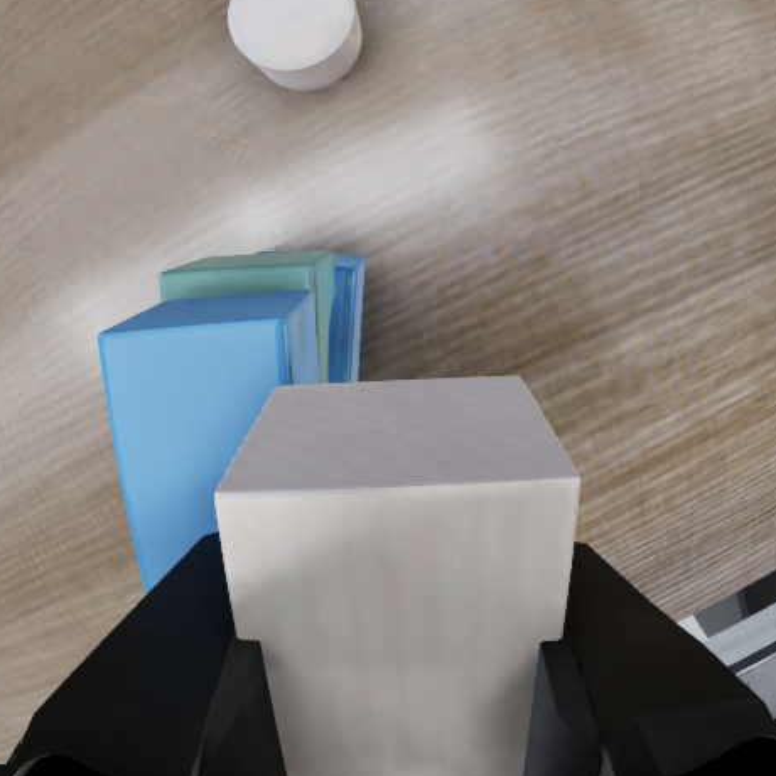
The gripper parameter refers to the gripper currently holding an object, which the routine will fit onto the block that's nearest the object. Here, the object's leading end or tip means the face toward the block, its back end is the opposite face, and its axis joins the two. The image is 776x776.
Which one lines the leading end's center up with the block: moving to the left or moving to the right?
left

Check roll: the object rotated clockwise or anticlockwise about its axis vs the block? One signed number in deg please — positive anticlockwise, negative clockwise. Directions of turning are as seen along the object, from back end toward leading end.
-1

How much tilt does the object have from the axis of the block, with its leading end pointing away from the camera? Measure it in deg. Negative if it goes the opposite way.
-1

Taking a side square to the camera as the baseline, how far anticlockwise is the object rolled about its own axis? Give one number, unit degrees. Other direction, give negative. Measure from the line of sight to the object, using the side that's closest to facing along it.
0

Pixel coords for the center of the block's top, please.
[211, 522]

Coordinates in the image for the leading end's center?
[401, 591]

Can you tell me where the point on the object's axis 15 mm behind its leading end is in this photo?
[402, 662]

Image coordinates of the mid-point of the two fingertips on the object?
[401, 608]

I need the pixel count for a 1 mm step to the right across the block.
6.3

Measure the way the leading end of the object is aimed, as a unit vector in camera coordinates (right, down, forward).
[-0.02, -0.34, 0.94]

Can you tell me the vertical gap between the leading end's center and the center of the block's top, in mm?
13.7

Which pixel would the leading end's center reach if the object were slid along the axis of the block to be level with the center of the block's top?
[400, 542]

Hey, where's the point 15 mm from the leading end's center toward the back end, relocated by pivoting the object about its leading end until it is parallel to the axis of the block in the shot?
[403, 660]
